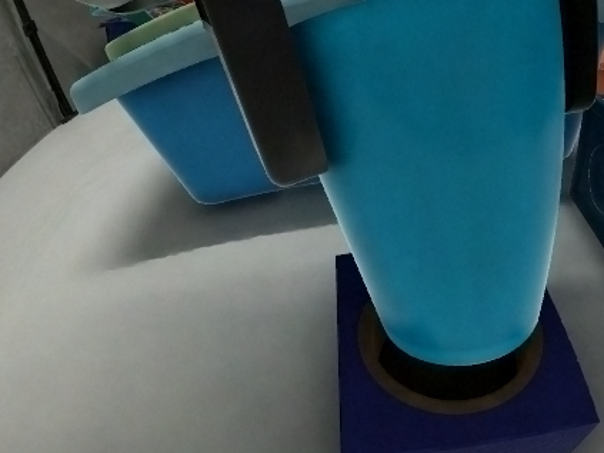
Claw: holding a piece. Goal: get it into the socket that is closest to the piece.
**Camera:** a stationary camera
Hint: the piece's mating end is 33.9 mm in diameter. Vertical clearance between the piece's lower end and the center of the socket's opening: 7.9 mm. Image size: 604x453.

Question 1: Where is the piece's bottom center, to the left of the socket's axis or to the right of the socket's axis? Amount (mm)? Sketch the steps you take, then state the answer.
Bottom at (460, 309), socket at (451, 326)
Gap along the axis ≈ 7.9 mm
Pushed straight in, it lands at (457, 334)
Its miss has a component of 7.1 px right
Scale that way ≈ 4.66 px/mm
Offset = 7.1 / 4.66 = 1.5 mm
So: right, 1.5 mm
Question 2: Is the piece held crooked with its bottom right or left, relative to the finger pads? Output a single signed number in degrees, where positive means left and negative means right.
0
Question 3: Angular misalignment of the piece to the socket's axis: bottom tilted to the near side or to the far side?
near side
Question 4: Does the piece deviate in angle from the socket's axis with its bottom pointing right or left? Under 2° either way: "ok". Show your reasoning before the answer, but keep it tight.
Bottom at (460, 309)
50 mm back along its center line: (413, 31)
If it were straight, that would be at (466, 31)
The difference has a component of 56.2 px left
At about 7.92 px/mm, that's 56.2 / 7.92 = 7.1 mm
Its upper end leans asin(7.1 / 50) = 8° that way, so its bottom points right
So: right
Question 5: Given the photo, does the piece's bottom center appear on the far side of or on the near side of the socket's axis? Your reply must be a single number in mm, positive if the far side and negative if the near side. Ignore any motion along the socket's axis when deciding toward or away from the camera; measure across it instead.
-1.7
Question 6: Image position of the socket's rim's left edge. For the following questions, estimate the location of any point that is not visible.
(372, 319)
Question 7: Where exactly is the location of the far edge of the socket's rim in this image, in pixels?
(456, 270)
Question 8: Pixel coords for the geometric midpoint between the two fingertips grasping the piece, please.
(433, 126)
